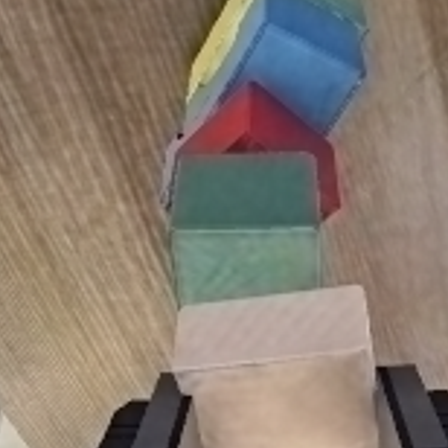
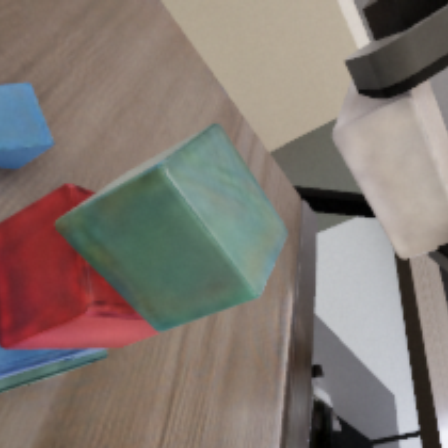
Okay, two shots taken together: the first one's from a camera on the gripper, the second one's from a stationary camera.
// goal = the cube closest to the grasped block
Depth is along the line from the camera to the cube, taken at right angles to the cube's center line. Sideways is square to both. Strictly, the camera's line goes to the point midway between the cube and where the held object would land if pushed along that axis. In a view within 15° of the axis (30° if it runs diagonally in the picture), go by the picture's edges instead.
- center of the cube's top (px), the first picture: [248, 287]
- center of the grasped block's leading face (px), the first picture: [283, 350]
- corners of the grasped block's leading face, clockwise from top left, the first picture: [176, 303], [362, 280], [379, 390], [214, 409]
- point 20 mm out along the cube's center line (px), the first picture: [247, 354]
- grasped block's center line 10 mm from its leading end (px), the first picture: [284, 395]
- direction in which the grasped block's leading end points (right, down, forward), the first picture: [-0.06, -0.66, 0.75]
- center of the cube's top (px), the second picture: [240, 205]
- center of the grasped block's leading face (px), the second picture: [375, 168]
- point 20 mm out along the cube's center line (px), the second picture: [322, 167]
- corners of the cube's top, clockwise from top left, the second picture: [158, 163], [220, 118], [291, 232], [261, 300]
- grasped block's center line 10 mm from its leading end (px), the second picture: [419, 149]
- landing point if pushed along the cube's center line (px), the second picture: [267, 216]
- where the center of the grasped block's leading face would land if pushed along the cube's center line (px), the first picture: [280, 254]
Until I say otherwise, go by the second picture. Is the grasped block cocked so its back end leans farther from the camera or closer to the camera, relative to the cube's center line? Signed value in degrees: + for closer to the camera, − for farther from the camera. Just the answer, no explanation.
+6
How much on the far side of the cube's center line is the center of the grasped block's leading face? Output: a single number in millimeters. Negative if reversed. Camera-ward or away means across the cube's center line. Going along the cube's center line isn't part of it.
+9.6
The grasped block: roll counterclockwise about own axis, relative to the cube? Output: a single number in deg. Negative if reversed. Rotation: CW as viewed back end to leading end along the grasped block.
+8
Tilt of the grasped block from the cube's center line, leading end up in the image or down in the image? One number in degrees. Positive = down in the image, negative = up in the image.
-1
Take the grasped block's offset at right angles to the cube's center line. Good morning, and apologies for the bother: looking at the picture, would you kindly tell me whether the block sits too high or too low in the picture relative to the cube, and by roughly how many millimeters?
Too low, by 4.5 mm
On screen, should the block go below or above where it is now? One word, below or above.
above
